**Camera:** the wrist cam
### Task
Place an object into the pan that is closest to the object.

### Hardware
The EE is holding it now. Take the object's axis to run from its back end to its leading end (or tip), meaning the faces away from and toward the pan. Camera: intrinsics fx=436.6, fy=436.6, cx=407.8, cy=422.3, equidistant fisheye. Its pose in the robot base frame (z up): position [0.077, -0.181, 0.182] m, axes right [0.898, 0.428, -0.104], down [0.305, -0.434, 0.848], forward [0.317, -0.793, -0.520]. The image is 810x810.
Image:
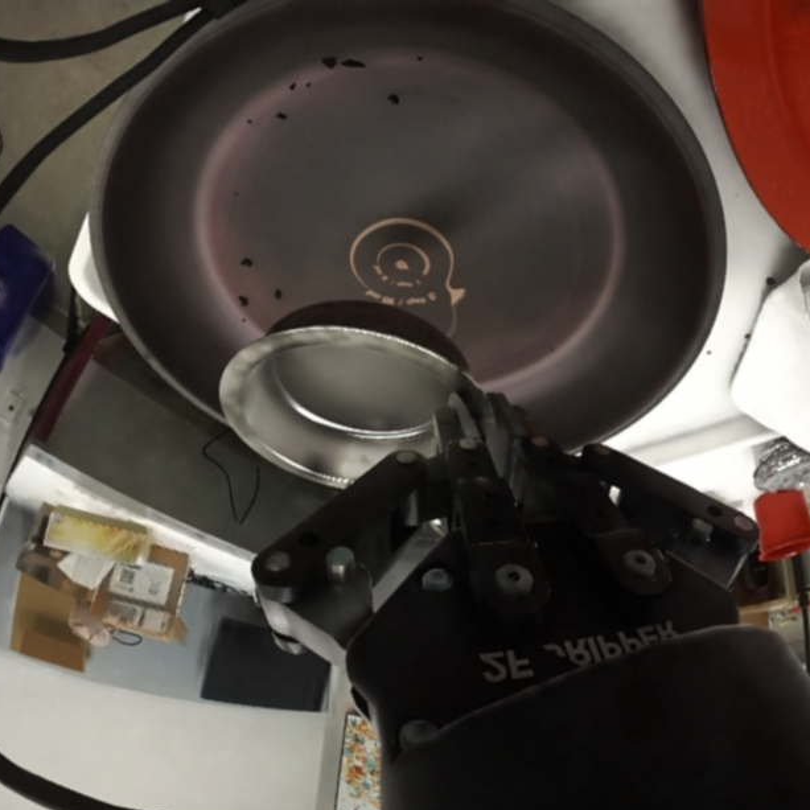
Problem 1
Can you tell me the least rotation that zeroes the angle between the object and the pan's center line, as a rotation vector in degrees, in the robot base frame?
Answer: [3, 1, 0]

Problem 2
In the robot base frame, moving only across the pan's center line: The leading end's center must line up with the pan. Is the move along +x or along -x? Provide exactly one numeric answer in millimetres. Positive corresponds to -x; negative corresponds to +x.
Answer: -10

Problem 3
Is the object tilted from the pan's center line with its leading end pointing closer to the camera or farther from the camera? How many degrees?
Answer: 3 degrees farther

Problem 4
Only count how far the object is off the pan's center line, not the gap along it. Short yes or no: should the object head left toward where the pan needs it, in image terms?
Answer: No

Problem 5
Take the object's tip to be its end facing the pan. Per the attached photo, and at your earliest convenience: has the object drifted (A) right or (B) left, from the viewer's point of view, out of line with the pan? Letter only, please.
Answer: B

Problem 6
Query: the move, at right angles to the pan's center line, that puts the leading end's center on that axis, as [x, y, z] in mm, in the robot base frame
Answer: [10.2, -11.4, 0.0]

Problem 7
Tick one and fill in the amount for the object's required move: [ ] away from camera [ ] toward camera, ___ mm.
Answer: Away from camera, 14 mm

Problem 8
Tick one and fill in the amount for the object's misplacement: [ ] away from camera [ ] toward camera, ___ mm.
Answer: Toward camera, 14 mm

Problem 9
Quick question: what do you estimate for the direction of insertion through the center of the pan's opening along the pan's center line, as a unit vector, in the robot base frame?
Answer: [0.00, 0.00, -1.00]
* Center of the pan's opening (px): (388, 338)
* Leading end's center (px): (364, 378)
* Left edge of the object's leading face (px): (264, 360)
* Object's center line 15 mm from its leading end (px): (357, 408)
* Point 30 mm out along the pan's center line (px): (379, 390)
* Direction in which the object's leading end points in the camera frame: [0.10, -0.82, 0.57]
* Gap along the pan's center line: 35 mm
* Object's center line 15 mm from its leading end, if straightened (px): (357, 409)
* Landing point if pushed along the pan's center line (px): (377, 316)
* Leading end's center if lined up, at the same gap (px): (377, 400)
